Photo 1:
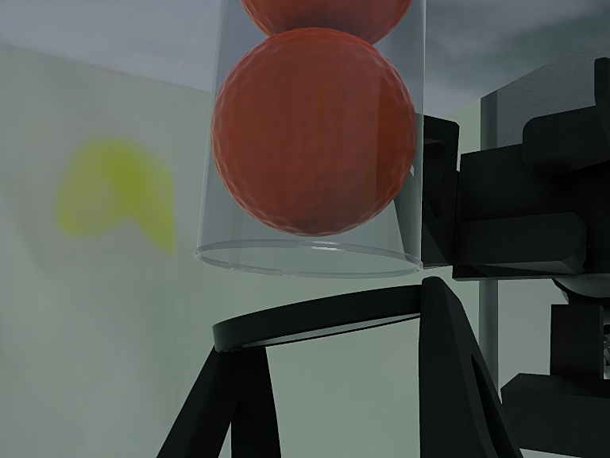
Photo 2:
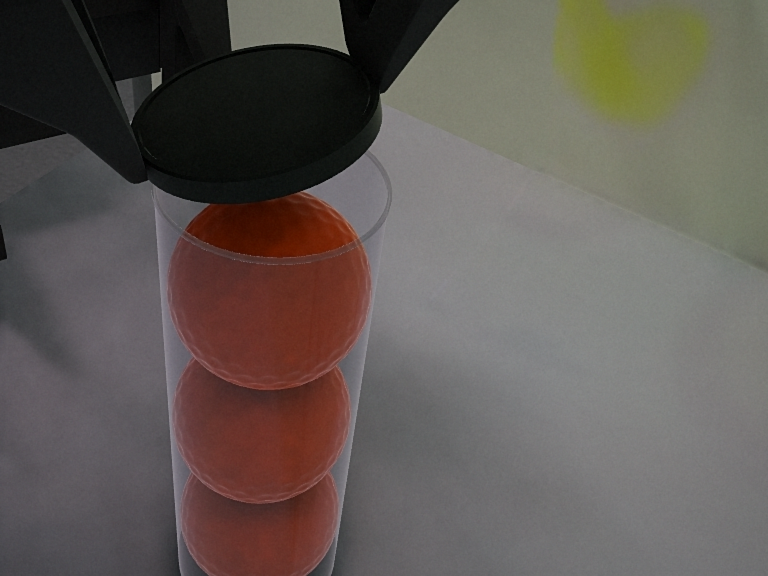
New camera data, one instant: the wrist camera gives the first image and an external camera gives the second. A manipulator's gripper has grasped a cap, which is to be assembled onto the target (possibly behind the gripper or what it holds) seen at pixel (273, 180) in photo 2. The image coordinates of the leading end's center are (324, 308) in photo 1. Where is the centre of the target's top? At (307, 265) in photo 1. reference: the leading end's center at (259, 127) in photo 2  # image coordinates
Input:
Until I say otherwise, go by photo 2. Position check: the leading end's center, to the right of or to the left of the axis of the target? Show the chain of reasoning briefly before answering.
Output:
Leading end at (259, 127), target at (273, 180)
Gap along the axis ≈ 8.1 mm
Pushed straight on, it lands at (258, 162)
Its miss has a component of 15.6 px left
Scale that way ≈ 5.18 px/mm
Offset = 15.6 / 5.18 = 3.0 mm
Answer: Left

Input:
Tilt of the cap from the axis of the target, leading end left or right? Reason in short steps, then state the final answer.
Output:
Leading end at (259, 127)
10 mm back along its center line: (248, 81)
If it were straight, that would be at (261, 81)
The difference has a component of 12.8 px left
At about 5.51 px/mm, that's 12.8 / 5.51 = 2.3 mm
Its back end leans asin(2.3 / 10) = 13° that way, so its leading end points right
Answer: Right

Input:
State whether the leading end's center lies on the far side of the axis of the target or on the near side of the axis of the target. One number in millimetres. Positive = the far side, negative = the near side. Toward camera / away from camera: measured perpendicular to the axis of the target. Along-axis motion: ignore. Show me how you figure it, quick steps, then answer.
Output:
Photo 2: leading end at (259, 127), target at (273, 180)
Photo 1: leading end at (324, 308), target at (307, 265)
Let g be the gap along the axis, d the offset away from photo 2's camera, and s the offset to the right in photo 2
s ≈ -3.0 mm
In photo 2 it looks 9.9 mm out along the axis: 0.81 g + 0.59 d + 0.01 s = 9.9
In photo 1 it looks 8.7 mm out along the axis: 0.99 g + 0.12 d + 0.02 s = 8.7
Solving: g = 8.2 mm, d = 5.6 mm
Answer: 5.6
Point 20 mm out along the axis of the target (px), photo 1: (302, 365)
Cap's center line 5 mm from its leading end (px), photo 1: (328, 332)
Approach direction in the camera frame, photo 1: [0.06, -0.98, 0.19]
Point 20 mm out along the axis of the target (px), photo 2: (277, 89)
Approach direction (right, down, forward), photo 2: [-0.12, 0.73, 0.67]
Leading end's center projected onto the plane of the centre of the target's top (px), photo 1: (326, 269)

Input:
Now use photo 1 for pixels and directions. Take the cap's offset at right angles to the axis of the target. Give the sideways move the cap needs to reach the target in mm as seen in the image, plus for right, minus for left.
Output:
-3.9 mm

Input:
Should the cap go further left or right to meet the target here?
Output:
left
